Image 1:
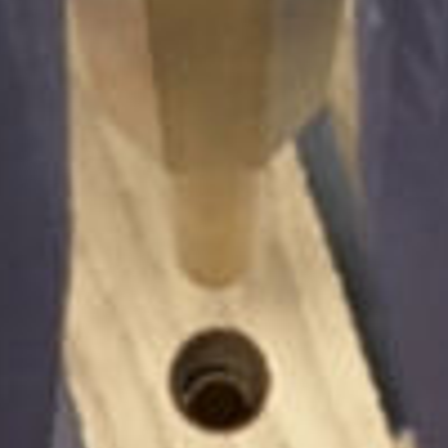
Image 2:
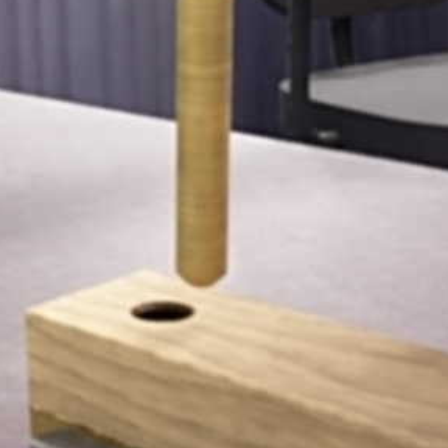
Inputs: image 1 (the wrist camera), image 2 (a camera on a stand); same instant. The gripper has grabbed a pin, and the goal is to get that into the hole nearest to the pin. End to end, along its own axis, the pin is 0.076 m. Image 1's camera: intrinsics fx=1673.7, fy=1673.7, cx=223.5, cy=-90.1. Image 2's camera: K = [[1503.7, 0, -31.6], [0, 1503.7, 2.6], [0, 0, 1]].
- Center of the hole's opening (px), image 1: (220, 379)
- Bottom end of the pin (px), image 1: (215, 252)
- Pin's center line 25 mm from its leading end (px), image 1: (212, 159)
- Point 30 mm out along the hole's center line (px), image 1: (223, 338)
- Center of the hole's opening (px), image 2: (162, 311)
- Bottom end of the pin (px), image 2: (201, 282)
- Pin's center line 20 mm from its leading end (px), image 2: (203, 114)
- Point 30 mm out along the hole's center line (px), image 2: (153, 65)
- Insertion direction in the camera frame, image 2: [0.05, 0.99, 0.13]
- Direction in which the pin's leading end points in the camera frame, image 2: [0.02, 0.98, 0.19]
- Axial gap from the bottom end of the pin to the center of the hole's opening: 5.9 mm
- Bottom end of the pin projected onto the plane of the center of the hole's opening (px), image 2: (202, 331)
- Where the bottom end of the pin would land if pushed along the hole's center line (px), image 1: (215, 264)
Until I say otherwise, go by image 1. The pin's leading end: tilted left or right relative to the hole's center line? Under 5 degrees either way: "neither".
neither
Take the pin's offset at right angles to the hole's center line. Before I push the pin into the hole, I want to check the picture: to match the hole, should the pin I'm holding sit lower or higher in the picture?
lower
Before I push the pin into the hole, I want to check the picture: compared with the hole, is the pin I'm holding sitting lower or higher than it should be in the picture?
higher
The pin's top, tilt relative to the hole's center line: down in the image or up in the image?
Up
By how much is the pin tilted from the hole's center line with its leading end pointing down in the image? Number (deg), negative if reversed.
4
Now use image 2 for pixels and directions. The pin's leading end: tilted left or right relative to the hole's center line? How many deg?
2 degrees left
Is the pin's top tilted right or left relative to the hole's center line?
Right
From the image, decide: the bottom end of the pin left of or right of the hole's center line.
Right
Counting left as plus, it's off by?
-4.6 mm
